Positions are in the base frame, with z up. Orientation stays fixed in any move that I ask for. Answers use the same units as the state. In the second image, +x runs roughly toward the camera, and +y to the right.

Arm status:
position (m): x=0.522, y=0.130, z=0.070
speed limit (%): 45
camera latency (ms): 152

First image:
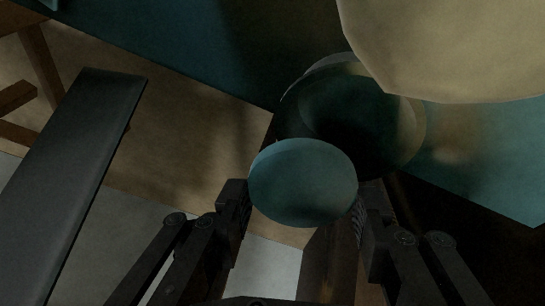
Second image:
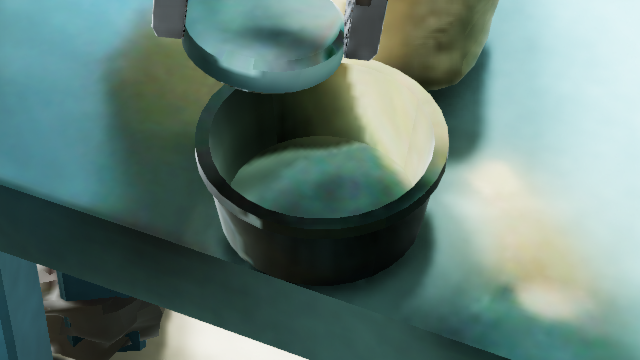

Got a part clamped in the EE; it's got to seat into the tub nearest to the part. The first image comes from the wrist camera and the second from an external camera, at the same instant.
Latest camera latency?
152 ms
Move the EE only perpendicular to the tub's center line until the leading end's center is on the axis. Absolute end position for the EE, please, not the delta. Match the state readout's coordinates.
x=0.521, y=0.146, z=0.070
